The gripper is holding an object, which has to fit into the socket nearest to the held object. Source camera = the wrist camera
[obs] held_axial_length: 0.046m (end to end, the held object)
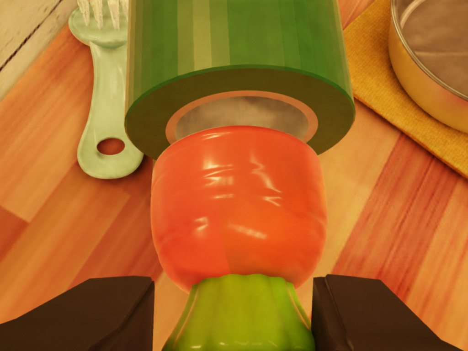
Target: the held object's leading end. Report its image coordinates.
[235, 173]

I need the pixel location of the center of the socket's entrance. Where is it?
[240, 131]

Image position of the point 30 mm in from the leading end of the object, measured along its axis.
[241, 311]

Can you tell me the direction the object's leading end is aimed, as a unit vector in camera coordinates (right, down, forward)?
[-0.04, -0.87, 0.50]

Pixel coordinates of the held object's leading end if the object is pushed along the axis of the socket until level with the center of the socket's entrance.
[230, 84]

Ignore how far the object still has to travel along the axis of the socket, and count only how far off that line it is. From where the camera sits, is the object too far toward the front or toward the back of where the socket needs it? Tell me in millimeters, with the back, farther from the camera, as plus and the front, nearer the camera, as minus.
-24.8 mm

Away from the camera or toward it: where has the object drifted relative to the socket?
Toward it

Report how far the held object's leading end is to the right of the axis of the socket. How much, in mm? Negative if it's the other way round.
-1.8

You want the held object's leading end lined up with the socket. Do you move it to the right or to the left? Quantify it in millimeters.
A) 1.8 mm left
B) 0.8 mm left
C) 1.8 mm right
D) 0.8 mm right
C

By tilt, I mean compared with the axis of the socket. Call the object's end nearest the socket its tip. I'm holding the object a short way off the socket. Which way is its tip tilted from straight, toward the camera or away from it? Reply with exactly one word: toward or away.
away

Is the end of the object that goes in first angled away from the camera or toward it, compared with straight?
away
